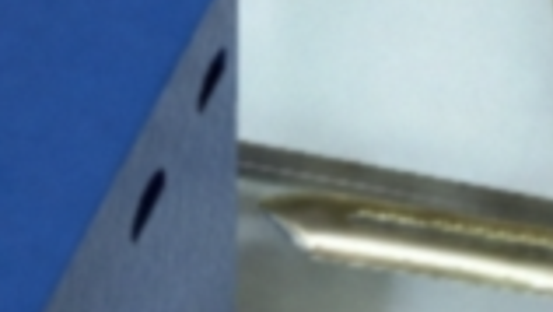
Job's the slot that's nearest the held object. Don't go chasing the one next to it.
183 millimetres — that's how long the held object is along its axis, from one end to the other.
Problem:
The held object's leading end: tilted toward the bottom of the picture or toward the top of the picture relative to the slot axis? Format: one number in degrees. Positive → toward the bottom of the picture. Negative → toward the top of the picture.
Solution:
0
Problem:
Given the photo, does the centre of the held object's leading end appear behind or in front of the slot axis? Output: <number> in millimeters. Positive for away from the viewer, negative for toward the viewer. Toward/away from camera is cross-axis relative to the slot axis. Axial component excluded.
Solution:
-1.9
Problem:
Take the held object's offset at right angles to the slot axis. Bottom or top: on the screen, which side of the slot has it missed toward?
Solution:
top
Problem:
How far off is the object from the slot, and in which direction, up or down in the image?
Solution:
2.1 mm up
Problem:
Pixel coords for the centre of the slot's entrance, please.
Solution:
[147, 201]
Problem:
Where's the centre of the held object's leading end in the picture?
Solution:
[258, 202]
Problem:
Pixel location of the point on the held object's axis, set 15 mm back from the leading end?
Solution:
[403, 232]
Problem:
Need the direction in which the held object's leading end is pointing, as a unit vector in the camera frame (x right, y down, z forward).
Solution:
[-0.98, -0.20, 0.03]
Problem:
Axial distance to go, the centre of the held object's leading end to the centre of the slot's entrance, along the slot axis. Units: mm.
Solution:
11.6 mm
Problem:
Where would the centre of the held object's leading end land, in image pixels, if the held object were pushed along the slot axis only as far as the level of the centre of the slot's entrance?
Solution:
[147, 179]
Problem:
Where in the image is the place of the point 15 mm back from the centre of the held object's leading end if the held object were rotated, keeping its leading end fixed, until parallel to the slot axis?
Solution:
[403, 233]
